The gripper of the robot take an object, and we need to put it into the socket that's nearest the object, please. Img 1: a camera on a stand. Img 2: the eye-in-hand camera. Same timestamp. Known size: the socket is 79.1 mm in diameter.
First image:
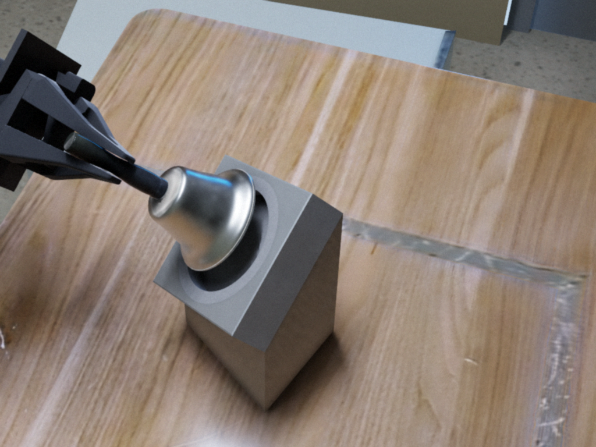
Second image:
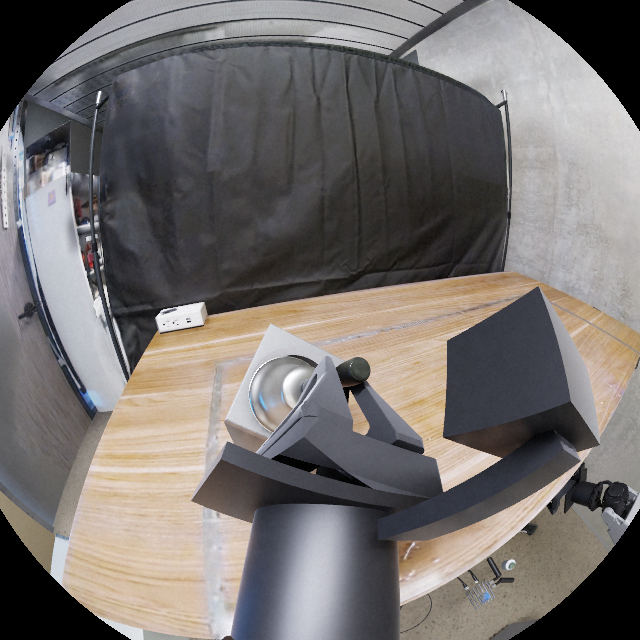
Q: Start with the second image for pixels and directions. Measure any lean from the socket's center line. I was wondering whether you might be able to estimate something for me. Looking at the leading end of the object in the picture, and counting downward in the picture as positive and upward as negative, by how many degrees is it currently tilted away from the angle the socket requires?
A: -5°
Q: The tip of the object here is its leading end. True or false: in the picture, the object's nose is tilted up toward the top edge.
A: True
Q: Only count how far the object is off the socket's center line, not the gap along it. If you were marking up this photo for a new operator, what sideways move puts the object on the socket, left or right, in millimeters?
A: Right, 11.1 mm
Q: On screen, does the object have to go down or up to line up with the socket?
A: Up
